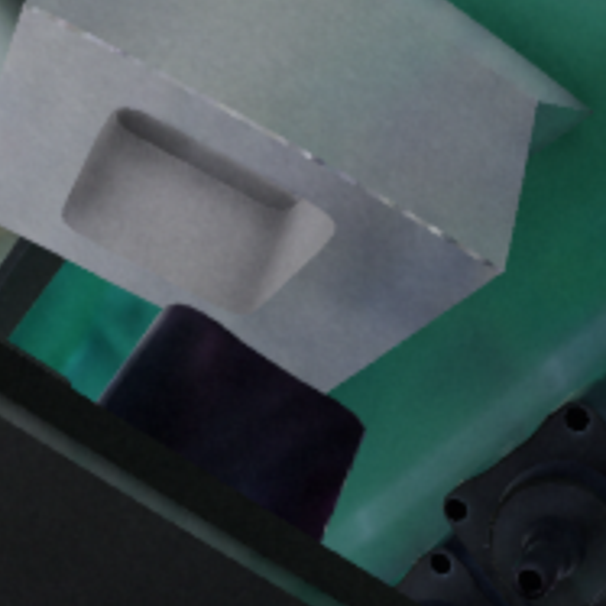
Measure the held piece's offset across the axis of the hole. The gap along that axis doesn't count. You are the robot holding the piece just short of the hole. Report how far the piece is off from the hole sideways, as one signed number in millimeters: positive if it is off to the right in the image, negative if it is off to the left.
+20 mm
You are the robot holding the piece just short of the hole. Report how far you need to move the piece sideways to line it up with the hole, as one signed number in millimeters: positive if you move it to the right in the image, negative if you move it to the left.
-20 mm
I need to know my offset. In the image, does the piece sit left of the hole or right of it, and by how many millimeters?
Right of it, 20 mm
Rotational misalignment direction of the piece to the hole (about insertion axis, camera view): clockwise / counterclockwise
counterclockwise
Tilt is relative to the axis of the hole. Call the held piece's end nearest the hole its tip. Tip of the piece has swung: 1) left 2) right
2
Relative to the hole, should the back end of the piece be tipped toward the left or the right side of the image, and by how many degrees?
Toward the right side, 7.8 degrees
